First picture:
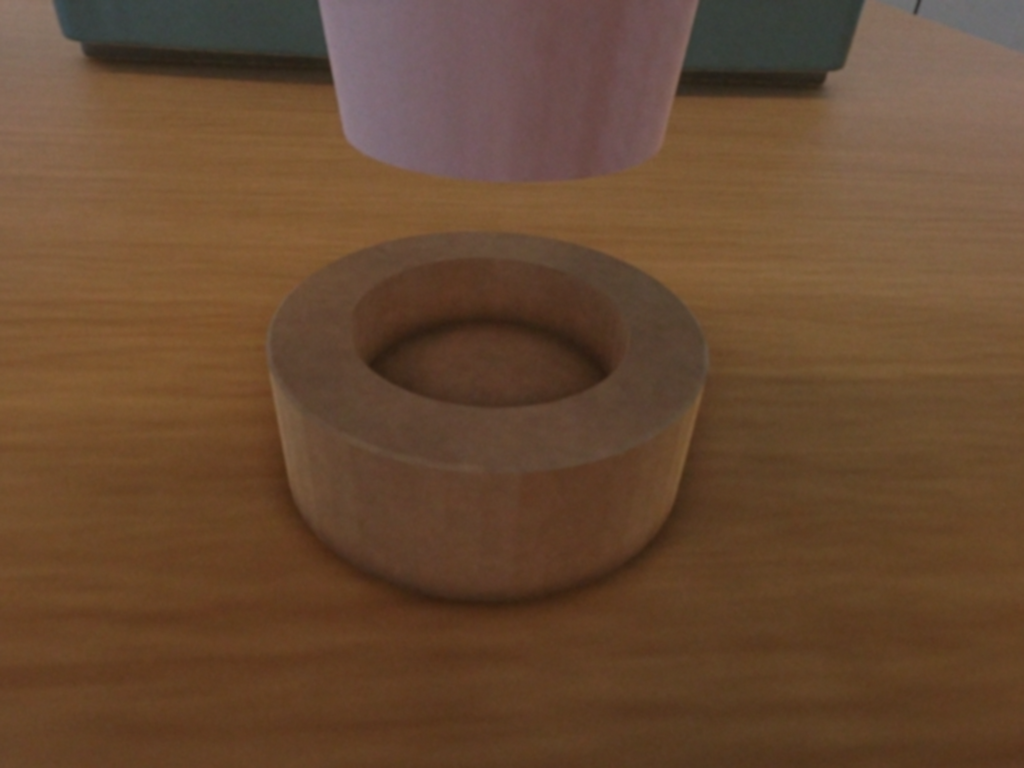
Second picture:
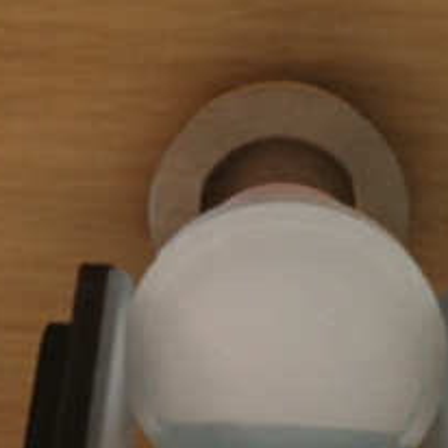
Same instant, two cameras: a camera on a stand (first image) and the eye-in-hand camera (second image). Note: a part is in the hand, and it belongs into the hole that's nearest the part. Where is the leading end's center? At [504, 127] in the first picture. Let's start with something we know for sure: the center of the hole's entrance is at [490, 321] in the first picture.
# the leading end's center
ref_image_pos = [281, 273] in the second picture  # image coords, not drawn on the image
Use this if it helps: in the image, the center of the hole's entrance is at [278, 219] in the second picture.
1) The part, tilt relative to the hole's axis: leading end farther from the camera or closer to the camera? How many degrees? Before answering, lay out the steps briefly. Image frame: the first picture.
Leading end at [504, 127]
10 mm back along its center line: [506, 50]
If it were straight, that would be at [507, 51]
The difference has a component of 0.4 px farther from the camera
At about 1.7 px/mm, that's 0.4 / 1.7 = 0.2 mm
Its rear end leans asin(0.2 / 10) = 1° that way, so its leading end points closer to the camera
=> 1° closer
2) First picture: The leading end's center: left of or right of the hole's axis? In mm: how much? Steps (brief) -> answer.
Leading end at [504, 127], hole at [490, 321]
Gap along the axis ≈ 34.5 mm
Pushed straight in, it lands at [494, 334]
Its miss has a component of 4.7 px right
Scale that way ≈ 5.85 px/mm
Offset = 4.7 / 5.85 = 0.8 mm
=> 0.8 mm right
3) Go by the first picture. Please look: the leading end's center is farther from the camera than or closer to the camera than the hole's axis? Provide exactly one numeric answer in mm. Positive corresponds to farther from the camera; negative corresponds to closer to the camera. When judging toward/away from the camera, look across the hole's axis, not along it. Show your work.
The first picture: leading end at [504, 127], hole at [490, 321]
The second picture: leading end at [281, 273], hole at [278, 219]
Let g be the gap along the axis, d the offset away from the first picture's camera, and s the offset to the right in the first picture
s ≈ 0.8 mm
In the first picture it looks 27.1 mm out along the axis: 0.85 g + 0.52 d = 27.1
In the second picture it looks 13.0 mm out along the axis: 0.25 g - 0.96 d + 0.15 s = 13.0
Solving: g = 34.6 mm, d = -4.4 mm
=> -4.4
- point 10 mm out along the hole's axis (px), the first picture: [492, 269]
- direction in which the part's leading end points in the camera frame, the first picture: [-0.04, 0.82, 0.57]
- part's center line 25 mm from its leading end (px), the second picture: [282, 310]
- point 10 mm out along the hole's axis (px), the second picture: [278, 228]
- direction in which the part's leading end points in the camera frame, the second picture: [0.04, -0.21, 0.98]
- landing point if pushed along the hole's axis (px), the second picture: [279, 234]
